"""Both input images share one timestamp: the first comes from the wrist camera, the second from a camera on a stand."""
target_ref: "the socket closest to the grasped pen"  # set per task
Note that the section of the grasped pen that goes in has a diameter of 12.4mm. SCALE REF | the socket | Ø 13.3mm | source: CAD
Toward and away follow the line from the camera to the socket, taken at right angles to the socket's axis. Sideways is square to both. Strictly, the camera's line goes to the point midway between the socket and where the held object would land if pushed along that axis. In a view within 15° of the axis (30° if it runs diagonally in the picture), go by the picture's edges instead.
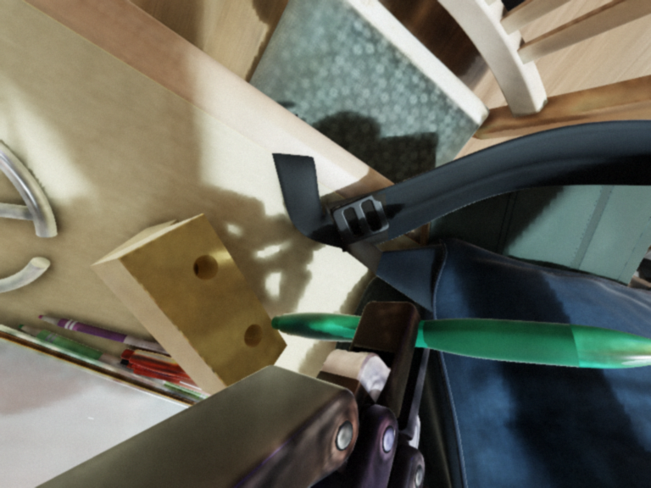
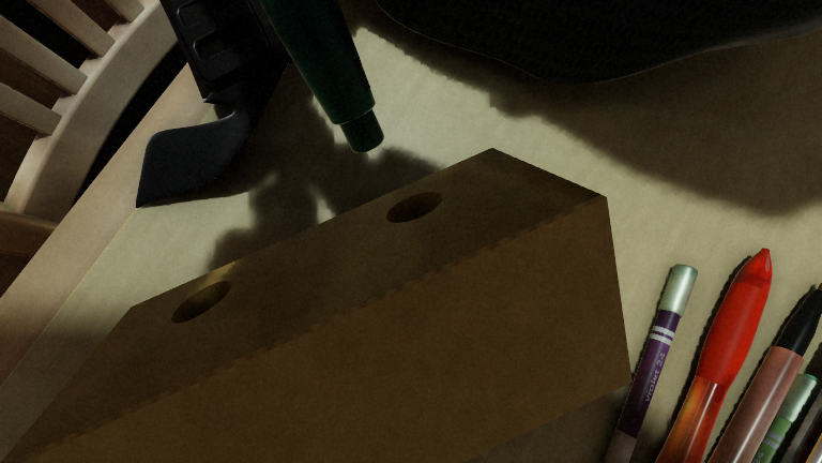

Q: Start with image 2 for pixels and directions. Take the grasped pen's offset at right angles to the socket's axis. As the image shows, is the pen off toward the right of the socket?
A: No
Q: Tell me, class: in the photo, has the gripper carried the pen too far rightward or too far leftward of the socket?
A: It has carried it too far leftward.
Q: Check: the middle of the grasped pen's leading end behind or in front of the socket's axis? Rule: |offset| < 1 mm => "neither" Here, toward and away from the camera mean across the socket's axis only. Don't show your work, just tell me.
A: behind
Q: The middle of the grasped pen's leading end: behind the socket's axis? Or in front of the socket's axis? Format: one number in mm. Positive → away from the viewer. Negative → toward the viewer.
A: 8.1
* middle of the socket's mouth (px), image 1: (253, 335)
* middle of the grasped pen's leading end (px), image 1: (275, 322)
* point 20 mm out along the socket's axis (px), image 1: (276, 338)
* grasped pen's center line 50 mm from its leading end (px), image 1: (345, 327)
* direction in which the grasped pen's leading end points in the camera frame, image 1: [-0.77, 0.15, 0.62]
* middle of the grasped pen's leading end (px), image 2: (370, 147)
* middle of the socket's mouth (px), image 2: (413, 206)
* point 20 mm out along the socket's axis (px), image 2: (379, 120)
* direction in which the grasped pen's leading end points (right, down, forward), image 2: [0.39, 0.80, 0.46]
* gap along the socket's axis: 14.2 mm
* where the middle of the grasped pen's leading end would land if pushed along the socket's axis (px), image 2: (393, 201)
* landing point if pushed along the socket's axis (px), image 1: (259, 321)
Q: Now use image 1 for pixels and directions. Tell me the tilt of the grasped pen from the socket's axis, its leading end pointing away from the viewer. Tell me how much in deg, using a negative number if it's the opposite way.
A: 3
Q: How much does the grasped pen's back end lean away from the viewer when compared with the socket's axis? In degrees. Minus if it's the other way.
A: -3
